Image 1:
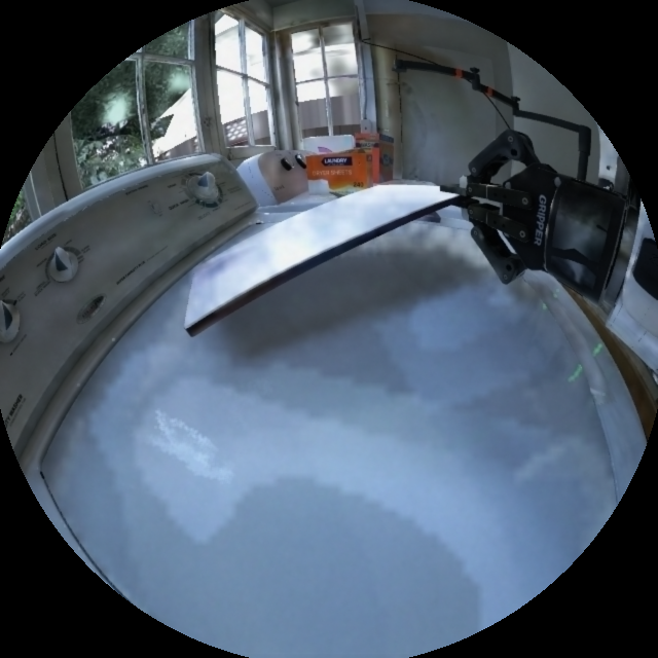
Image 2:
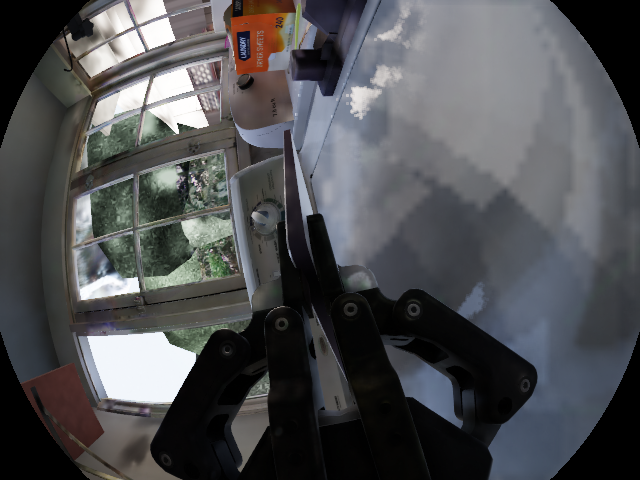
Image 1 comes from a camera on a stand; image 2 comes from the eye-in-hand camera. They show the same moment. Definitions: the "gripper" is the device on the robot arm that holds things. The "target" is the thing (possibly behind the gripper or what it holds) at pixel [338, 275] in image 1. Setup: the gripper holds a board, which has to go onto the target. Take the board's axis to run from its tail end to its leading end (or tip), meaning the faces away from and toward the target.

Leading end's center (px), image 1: (326, 224)
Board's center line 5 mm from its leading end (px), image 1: (324, 220)
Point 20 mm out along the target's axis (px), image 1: (337, 255)
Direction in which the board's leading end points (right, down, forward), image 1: [0.30, 0.73, 0.62]
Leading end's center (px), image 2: (331, 290)
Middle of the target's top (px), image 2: (379, 314)
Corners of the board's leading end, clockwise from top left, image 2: (289, 127), (336, 297), (357, 391), (306, 248)
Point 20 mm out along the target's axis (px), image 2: (360, 319)
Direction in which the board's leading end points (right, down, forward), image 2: [0.97, -0.24, -0.02]
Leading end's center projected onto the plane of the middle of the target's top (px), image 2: (366, 281)
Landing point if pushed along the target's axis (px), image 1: (329, 259)
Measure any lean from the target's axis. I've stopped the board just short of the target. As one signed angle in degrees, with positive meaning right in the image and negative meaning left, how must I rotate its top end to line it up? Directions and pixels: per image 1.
13°
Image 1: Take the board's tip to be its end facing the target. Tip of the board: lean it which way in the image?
Left
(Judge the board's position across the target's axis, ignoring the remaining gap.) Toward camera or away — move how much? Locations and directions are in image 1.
35.3 mm toward the camera.
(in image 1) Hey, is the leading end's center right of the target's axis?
No
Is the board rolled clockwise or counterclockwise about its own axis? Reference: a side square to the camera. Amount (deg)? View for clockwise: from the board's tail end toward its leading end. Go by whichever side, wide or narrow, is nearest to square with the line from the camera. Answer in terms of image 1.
24° counterclockwise
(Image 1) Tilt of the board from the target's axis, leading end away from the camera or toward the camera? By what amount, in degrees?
1° toward
